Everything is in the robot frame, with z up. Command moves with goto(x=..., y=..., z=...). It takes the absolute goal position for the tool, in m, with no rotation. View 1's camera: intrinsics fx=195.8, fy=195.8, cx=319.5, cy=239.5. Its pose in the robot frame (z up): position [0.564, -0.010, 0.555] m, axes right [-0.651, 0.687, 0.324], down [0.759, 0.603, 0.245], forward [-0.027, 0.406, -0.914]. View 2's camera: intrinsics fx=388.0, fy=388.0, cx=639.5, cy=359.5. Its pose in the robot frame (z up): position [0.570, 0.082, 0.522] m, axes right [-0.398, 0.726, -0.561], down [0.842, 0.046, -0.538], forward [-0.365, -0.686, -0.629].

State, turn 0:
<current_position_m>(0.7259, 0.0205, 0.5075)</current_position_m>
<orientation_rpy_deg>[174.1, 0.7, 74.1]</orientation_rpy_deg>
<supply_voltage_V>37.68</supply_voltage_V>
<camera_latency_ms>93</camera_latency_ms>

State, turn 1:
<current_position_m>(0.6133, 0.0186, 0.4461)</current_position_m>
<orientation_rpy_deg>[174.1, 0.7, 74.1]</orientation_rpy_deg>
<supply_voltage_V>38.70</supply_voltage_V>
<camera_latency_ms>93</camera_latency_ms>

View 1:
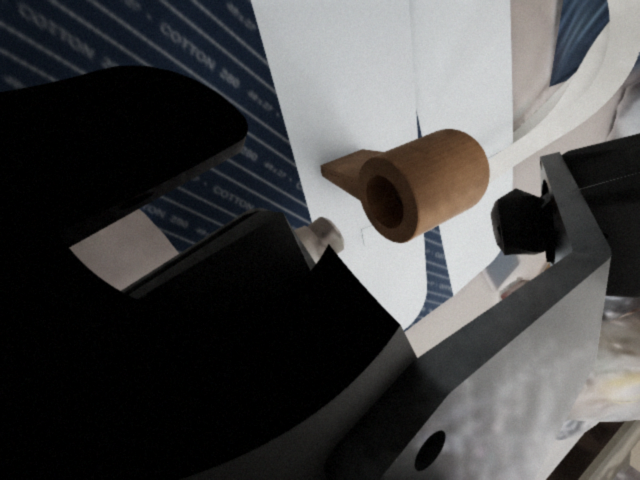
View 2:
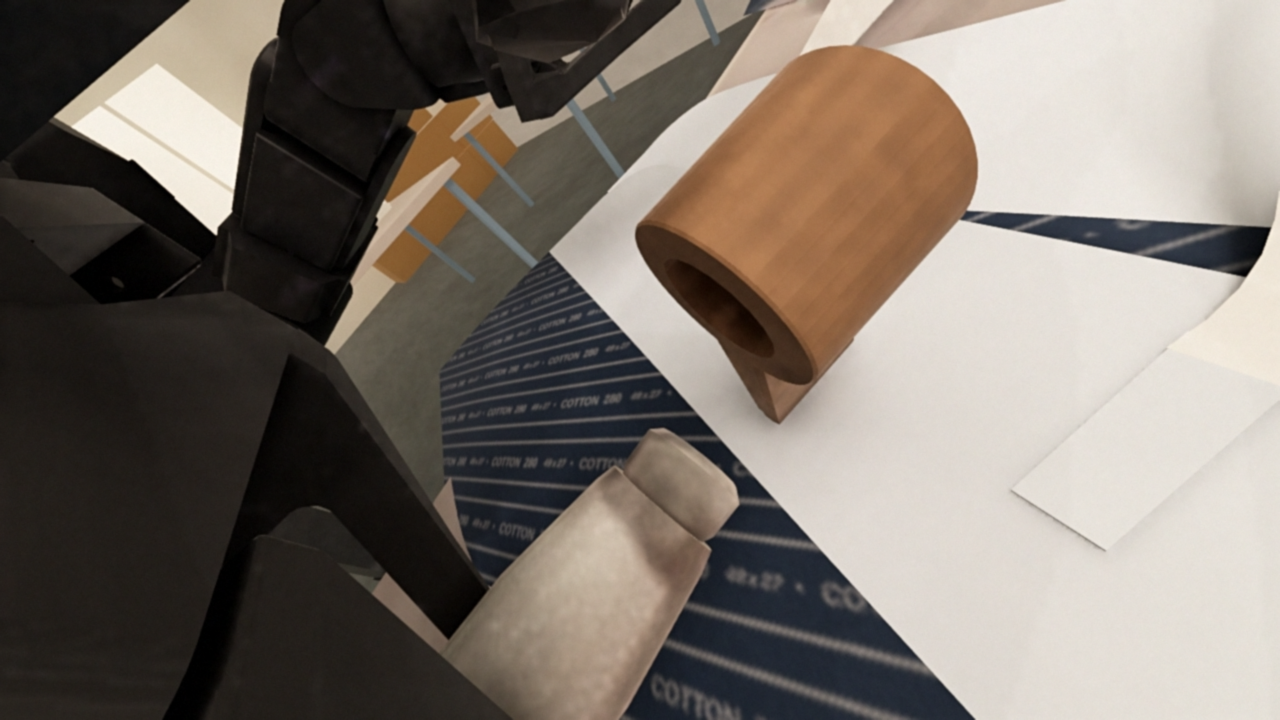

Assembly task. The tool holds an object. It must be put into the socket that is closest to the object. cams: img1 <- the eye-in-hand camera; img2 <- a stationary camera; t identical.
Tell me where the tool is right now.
(0.6133, 0.0186, 0.4461)
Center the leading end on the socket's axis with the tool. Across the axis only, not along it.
goto(x=0.6095, y=0.0108, z=0.4617)
